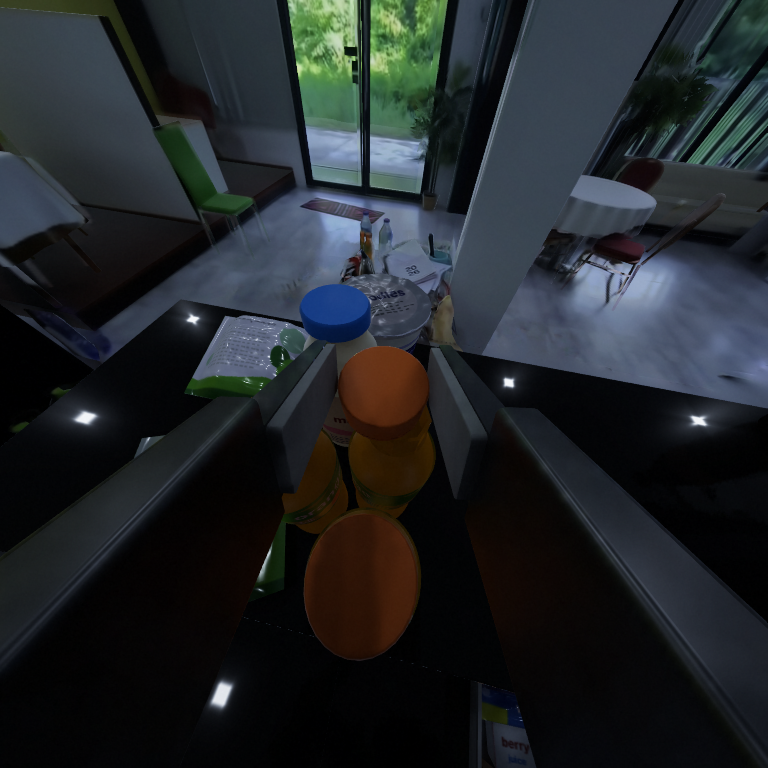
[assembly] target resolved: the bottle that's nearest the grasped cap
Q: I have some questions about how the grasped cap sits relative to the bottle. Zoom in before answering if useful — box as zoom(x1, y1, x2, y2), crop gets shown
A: zoom(290, 330, 460, 500)
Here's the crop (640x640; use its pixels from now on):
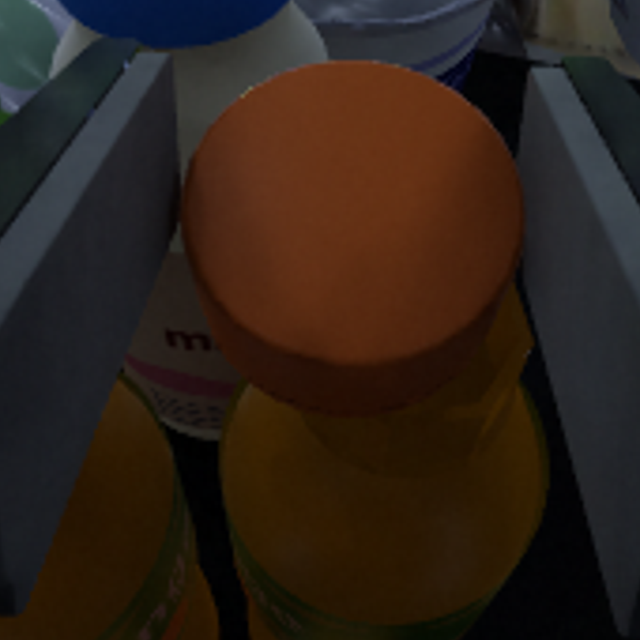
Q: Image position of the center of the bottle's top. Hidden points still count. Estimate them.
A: (413, 316)
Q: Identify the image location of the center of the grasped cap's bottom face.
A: (349, 270)
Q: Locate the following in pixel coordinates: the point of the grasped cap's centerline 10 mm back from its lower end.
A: (351, 232)
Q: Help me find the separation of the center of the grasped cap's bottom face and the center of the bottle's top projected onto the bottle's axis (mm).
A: 5.1
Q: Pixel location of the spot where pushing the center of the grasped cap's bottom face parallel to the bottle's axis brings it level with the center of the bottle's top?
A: (346, 294)
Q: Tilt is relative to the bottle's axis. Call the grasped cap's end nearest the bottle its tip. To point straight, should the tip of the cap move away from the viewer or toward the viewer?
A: toward
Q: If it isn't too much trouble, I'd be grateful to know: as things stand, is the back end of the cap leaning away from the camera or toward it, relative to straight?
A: Toward
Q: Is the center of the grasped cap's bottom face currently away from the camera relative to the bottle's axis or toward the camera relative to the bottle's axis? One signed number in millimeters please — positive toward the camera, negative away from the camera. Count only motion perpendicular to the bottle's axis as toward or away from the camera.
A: -1.4
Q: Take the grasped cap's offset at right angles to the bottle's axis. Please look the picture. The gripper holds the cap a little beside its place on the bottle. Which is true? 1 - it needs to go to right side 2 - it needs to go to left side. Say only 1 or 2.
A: 1
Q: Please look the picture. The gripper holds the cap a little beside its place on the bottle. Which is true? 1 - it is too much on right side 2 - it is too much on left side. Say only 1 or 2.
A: 2
